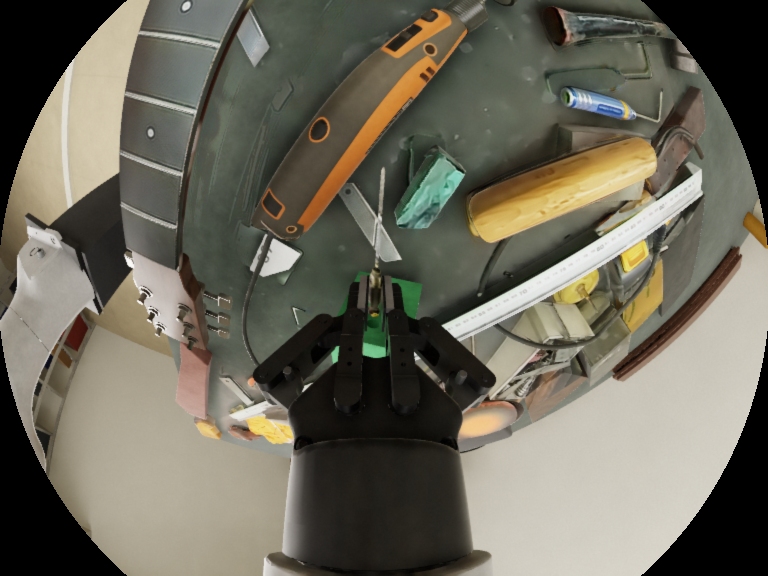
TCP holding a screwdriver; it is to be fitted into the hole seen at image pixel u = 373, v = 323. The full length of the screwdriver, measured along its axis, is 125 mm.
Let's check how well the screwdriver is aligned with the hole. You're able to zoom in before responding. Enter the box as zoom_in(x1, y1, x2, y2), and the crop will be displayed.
zoom_in(320, 250, 420, 350)
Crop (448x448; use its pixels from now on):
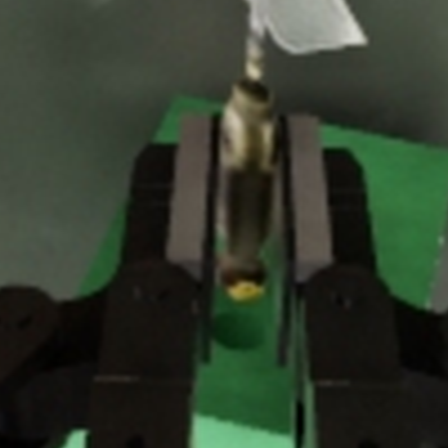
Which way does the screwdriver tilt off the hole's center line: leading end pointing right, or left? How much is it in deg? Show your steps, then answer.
Leading end at [240, 287]
50 mm back along its center line: [252, 90]
If it were straight, that would be at [252, 73]
The difference has a component of 1.2 px right
At about 6.49 px/mm, that's 1.2 / 6.49 = 0.2 mm
Its rear end leans asin(0.2 / 50) = 0° that way
=> 0°
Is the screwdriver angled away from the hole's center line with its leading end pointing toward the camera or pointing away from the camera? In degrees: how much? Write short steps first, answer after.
If it were straight, the screwdriver would be seen about 42° from end-on
It's seen about 37° from end-on
Its rear end leans 42 - 37 = 5° toward the camera, so its leading end points away from the camera
=> 5° away
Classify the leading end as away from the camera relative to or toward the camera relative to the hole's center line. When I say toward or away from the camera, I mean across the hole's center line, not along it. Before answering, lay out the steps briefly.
Leading end at [240, 287], hole at [238, 331]
Gap along the axis ≈ 1.0 mm
Pushed straight in, it lands at [240, 290]
Its miss has a component of 40.2 px away from the camera
Scale that way ≈ 4.17 px/mm
Offset = 40.2 / 4.17 = 9.6 mm
=> Away
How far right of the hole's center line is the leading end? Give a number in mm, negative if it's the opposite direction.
0.1
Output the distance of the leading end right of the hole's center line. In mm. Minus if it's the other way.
0.1
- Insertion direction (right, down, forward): [-0.06, 0.73, 0.68]
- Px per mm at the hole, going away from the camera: 4.3
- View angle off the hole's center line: 39°
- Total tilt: 5°
